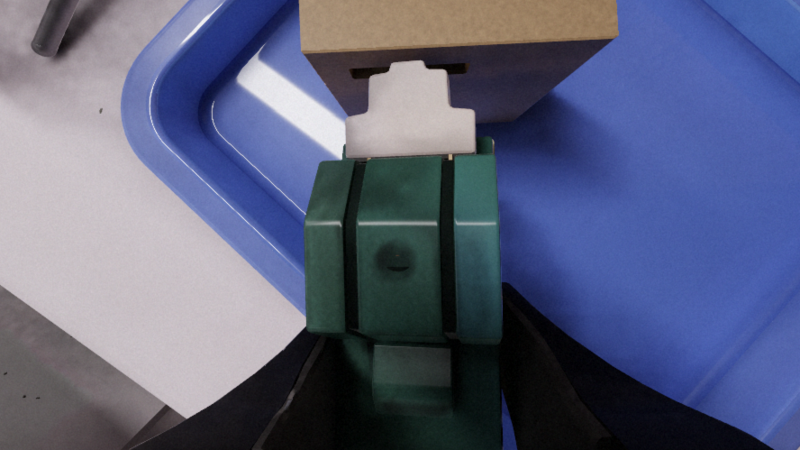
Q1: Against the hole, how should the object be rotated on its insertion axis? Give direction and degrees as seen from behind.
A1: Clockwise 10°
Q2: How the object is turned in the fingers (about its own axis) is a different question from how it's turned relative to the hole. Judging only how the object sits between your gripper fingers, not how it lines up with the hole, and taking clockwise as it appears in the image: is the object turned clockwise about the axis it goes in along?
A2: No
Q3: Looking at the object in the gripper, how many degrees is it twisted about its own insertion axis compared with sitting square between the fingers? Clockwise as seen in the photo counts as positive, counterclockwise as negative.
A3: -10°
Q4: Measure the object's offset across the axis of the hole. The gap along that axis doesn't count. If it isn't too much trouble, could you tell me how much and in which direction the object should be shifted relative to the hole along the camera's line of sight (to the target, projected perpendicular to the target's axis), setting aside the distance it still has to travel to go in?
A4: 14.2 mm away from the camera
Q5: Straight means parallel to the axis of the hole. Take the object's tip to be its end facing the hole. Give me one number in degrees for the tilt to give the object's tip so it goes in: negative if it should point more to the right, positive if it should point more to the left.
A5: +2°
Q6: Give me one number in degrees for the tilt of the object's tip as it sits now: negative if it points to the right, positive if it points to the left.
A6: -2°
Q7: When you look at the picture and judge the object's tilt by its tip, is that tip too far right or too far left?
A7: The tip is too far right.
